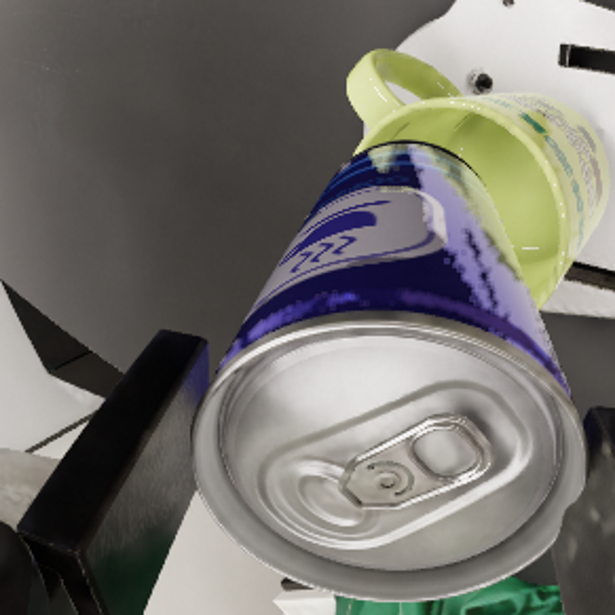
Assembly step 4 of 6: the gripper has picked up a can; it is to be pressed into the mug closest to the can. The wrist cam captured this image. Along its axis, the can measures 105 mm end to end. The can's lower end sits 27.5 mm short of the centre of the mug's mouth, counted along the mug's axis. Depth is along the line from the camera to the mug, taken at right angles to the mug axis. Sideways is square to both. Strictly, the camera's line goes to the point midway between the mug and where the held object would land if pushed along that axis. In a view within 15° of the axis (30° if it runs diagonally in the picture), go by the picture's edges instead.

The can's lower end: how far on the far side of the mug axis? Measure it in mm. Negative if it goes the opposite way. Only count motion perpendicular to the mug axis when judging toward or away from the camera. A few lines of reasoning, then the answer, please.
Leading end at (406, 226), mug at (444, 225)
Gap along the axis ≈ 27.5 mm
Pushed straight in, it lands at (446, 205)
Its miss has a component of 10.7 px toward the camera
Scale that way ≈ 2.58 px/mm
Offset = 10.7 / 2.58 = 4.1 mm
Final answer: -4.1

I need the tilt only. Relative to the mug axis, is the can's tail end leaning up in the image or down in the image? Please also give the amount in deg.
Down, 17°

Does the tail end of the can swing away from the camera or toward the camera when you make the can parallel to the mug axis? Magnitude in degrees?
Away, 22°

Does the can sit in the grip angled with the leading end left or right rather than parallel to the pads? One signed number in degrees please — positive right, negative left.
0

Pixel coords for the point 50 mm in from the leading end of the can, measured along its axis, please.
(400, 304)

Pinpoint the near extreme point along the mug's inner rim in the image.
(544, 171)

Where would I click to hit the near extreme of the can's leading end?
(478, 174)

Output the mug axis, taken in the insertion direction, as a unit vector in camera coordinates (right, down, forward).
[0.47, -0.27, 0.84]

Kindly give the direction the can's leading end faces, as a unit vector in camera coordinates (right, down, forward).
[0.01, -0.34, 0.94]

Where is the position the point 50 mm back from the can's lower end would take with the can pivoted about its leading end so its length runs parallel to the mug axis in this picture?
(297, 283)

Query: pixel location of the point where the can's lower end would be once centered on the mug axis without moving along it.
(405, 248)

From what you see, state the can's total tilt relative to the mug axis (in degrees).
28°
